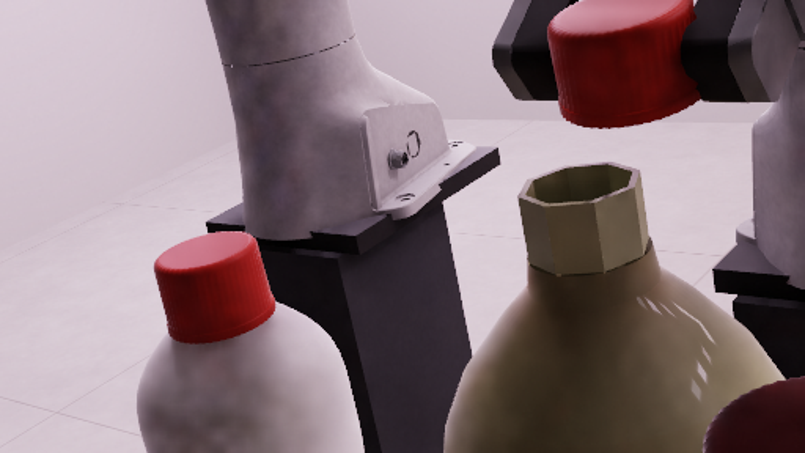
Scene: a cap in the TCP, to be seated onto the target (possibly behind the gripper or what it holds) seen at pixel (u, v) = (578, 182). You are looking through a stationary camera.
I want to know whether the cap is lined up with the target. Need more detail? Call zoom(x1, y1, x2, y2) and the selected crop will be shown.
zoom(405, 0, 805, 400)
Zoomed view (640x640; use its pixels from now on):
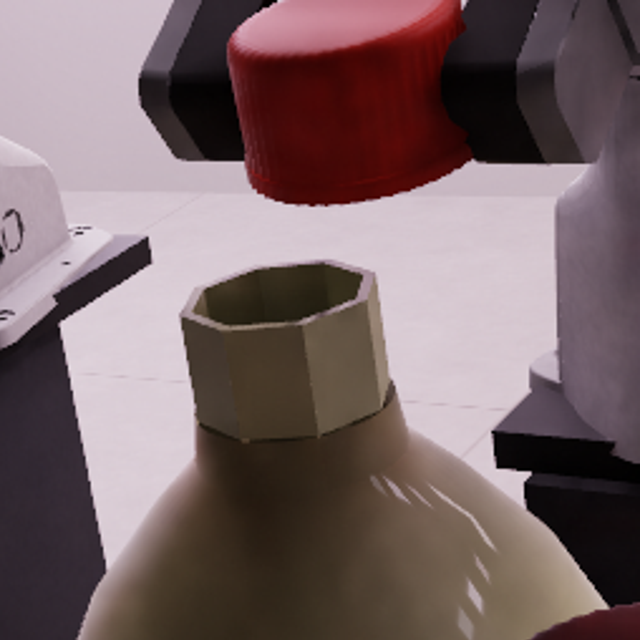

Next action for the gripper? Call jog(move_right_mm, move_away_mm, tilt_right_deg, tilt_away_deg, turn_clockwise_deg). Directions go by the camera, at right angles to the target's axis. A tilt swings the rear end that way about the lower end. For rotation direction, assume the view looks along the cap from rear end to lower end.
jog(-13.7, -10.1, 4, 6, 0)
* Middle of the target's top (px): [276, 293]
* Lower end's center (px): [367, 154]
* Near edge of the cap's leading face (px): [378, 200]
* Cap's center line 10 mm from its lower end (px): [352, 81]
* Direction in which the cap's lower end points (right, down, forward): [0.26, 0.87, 0.43]
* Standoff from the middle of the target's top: 13.4 mm
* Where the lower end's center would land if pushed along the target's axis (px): [380, 252]
